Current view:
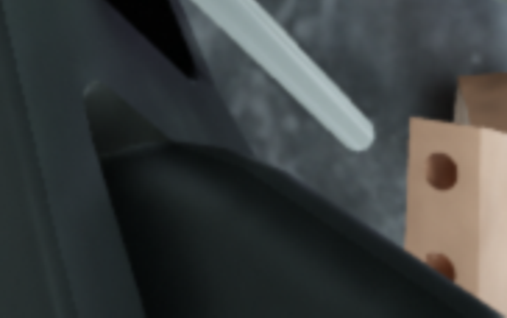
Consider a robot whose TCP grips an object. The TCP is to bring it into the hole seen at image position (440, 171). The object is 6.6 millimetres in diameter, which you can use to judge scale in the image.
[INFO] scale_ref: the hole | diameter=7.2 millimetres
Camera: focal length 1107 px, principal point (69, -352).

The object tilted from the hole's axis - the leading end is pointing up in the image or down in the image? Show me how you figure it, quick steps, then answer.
Leading end at (357, 133)
50 mm back along its center line: (271, 47)
If it were straight, that would be at (222, 104)
The difference has a component of 64.7 px up in the image
At about 6.46 px/mm, that's 64.7 / 6.46 = 10.0 mm
Its back end leans asin(10.0 / 50) = 12° that way, so its leading end points down in the image
=> Down

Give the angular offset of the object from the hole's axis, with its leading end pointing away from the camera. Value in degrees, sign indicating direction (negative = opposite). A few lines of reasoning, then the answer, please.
Leading end at (357, 133)
50 mm back along its center line: (271, 47)
If it were straight, that would be at (222, 104)
The difference has a component of 37.4 px towards the camera
At about 5.34 px/mm, that's 37.4 / 5.34 = 7.0 mm
Its back end leans asin(7.0 / 50) = 8° that way, so its leading end points away from the camera
=> 8

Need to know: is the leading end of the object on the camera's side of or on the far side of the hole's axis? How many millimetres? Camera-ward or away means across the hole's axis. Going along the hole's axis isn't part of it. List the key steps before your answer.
Leading end at (357, 133), hole at (440, 171)
Gap along the axis ≈ 27.2 mm
Pushed straight in, it lands at (413, 145)
Its miss has a component of 28.4 px away from the camera
Scale that way ≈ 4.72 px/mm
Offset = 28.4 / 4.72 = 6.0 mm
=> 6.0 mm to the far side

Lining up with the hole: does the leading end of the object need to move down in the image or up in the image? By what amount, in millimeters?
4.1 mm down
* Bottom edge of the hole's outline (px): (439, 190)
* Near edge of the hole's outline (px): (457, 175)
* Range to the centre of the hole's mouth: 26.5 cm
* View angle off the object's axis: 21°
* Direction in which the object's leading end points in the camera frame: [0.46, 0.58, 0.68]
